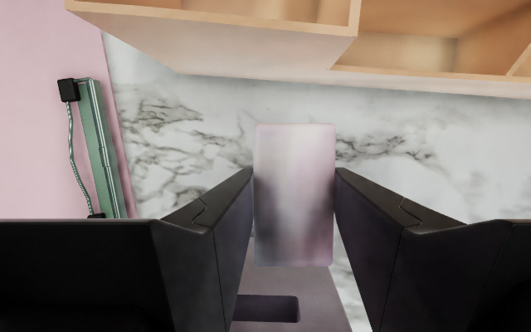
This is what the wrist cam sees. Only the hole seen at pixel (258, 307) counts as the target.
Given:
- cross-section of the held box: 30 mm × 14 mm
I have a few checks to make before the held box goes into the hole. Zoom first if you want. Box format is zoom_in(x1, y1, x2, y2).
zoom_in(150, 32, 450, 332)
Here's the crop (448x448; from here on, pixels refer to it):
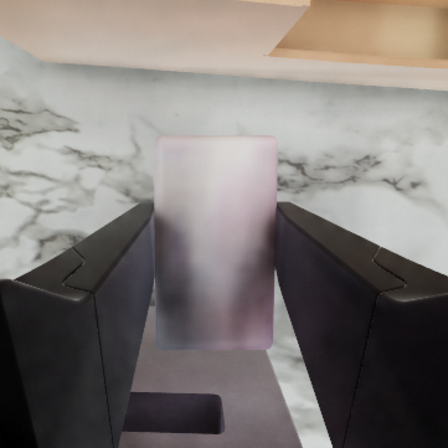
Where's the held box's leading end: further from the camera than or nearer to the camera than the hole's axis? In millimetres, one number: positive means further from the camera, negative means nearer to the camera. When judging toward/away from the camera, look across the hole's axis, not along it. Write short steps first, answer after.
Leading end at (212, 340), hole at (161, 411)
Gap along the axis ≈ 18.4 mm
Pushed straight in, it lands at (211, 404)
Its miss has a component of 8.3 px further from the camera
Scale that way ≈ 2.33 px/mm
Offset = 8.3 / 2.33 = 3.6 mm
=> 3.6
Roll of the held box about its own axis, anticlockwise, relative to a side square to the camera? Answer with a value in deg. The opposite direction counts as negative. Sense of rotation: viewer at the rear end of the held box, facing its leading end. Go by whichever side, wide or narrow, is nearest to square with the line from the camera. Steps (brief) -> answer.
Across its leading end, its midline runs from (156, 341) to (268, 340)
Square to the camera, that would run from (156, 338) to (269, 343)
So it's rolled about 6° anticlockwise
=> 6
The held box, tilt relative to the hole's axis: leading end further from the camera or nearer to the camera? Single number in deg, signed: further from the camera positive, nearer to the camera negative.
-2
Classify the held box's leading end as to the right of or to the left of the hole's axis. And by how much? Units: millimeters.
right, 13.3 mm
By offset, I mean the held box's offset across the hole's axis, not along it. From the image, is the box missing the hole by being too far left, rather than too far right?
No
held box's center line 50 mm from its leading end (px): (213, 152)
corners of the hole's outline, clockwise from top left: (106, 391), (220, 394), (226, 434), (94, 430)
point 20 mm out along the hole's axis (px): (161, 340)
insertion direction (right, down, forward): [0.00, 0.99, 0.14]
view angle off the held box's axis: 66 degrees
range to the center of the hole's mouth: 12.5 cm
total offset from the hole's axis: 13.8 mm
